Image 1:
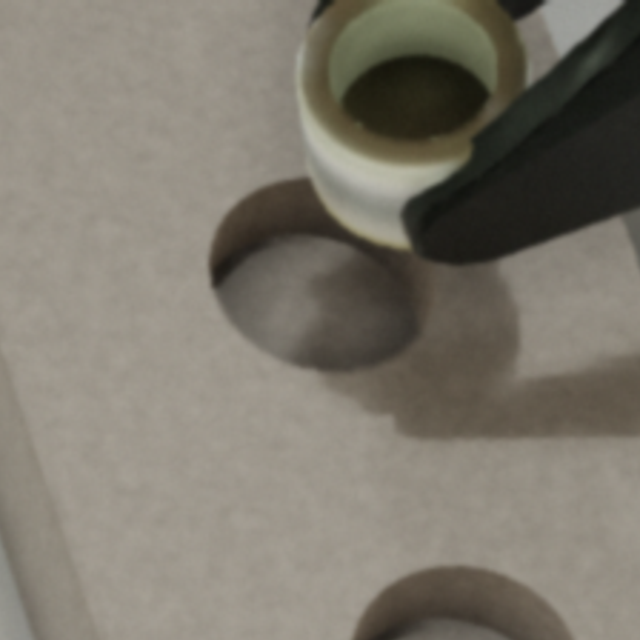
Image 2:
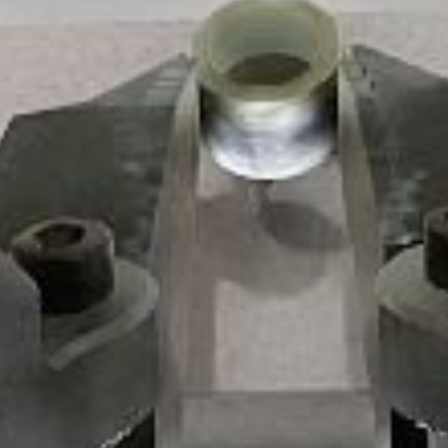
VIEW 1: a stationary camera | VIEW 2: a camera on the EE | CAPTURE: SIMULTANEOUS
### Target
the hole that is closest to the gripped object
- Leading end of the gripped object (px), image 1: [419, 167]
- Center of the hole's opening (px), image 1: [323, 273]
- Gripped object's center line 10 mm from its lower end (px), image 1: [414, 83]
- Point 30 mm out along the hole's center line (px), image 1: [395, 16]
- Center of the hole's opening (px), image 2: [320, 185]
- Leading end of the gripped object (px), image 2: [274, 130]
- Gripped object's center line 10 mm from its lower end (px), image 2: [266, 57]
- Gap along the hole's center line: 16.3 mm
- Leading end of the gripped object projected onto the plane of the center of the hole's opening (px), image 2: [292, 212]
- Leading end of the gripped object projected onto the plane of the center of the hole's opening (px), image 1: [380, 302]

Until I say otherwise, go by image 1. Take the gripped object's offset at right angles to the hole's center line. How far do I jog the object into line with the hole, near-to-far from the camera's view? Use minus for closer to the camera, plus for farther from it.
+1.0 mm

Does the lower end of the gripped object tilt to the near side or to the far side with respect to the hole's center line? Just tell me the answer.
Far side

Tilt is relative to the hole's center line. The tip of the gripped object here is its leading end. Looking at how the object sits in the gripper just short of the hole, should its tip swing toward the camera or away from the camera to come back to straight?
Its tip should swing 4° toward the camera.

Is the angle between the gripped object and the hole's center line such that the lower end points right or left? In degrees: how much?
Right, 11°

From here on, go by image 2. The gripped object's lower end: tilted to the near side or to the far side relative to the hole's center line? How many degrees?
Near side, 11°

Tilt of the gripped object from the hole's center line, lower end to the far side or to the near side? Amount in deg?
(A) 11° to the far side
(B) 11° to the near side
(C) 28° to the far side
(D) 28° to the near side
B

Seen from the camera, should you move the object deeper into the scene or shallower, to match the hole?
Deeper

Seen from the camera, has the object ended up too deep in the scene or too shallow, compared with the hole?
Too shallow
